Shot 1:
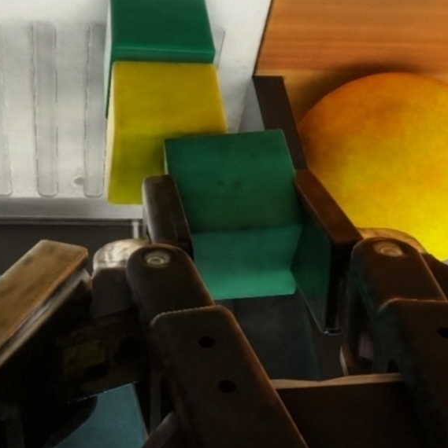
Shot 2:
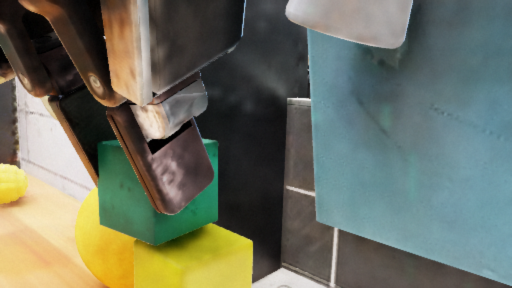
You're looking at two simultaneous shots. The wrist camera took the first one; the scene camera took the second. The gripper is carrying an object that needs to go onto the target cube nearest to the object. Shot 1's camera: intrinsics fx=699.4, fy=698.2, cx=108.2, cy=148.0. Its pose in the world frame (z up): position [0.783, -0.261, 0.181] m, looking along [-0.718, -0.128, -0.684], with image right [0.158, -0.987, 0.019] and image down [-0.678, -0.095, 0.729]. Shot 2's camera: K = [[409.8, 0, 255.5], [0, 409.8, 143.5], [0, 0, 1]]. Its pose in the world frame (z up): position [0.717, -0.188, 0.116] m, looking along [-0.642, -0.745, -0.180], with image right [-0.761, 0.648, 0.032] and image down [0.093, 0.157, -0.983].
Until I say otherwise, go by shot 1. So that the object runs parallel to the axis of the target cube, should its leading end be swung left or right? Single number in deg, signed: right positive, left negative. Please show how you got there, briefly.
Leading end at [220, 171]
20 mm back along its center line: [232, 233]
If it were straight, that would be at [231, 233]
The difference has a component of 1.5 px right
At about 4.19 px/mm, that's 1.5 / 4.19 = 0.4 mm
Its back end leans asin(0.4 / 20) = 1° that way, so its leading end points left
=> 1

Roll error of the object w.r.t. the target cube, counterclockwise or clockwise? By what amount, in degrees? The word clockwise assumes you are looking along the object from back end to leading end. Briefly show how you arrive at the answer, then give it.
Across its leading end, its midline runs from [164, 176] to [276, 167]
Matched to the target cube, that would run from [165, 171] to [275, 172]
So it's rolled about 8° counterclockwise
=> counterclockwise, 8°

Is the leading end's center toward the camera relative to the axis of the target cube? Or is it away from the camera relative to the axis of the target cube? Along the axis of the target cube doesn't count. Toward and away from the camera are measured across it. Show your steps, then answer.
Shot 1: leading end at [220, 171], target cube at [165, 173]
Shot 2: leading end at [160, 222], target cube at [194, 238]
Let g be the gap along the axis, d the offset away from shot 1's camera, and s the offset to the right in shot 1
s ≈ 14.5 mm
In shot 1 it looks 0.9 mm out along the axis: 0.76 g + 0.65 d - 0.03 s = 0.9
In shot 2 it looks -11.9 mm across the axis (right is positive): 0.63 d - 0.78 s = -11.9
Solving: g = 2.6 mm, d = -0.9 mm
=> toward

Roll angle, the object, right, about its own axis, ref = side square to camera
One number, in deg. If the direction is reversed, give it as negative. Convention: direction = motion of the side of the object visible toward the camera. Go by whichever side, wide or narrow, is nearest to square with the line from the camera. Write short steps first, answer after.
Across its leading end, its midline runs from [164, 176] to [276, 167]
Square to the camera, that would run from [165, 181] to [276, 161]
So it's rolled about 9° right
=> 9
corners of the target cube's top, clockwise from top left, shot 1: [114, 133], [228, 136], [210, 208], [107, 206]
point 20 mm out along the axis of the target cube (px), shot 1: [171, 234]
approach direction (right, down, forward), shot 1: [-0.02, -0.73, 0.68]
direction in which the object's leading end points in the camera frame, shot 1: [-0.04, -0.73, 0.68]
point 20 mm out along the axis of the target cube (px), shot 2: [194, 181]
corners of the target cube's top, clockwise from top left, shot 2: [132, 237], [201, 216], [255, 239], [184, 267]
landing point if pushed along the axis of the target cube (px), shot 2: [160, 230]
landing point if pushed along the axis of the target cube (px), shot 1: [219, 164]

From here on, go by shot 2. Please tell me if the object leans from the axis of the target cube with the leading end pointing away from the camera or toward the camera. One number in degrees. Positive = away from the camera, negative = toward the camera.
-1

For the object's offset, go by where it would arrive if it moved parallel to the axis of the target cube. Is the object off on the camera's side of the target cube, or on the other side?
the other side

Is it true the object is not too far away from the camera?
No
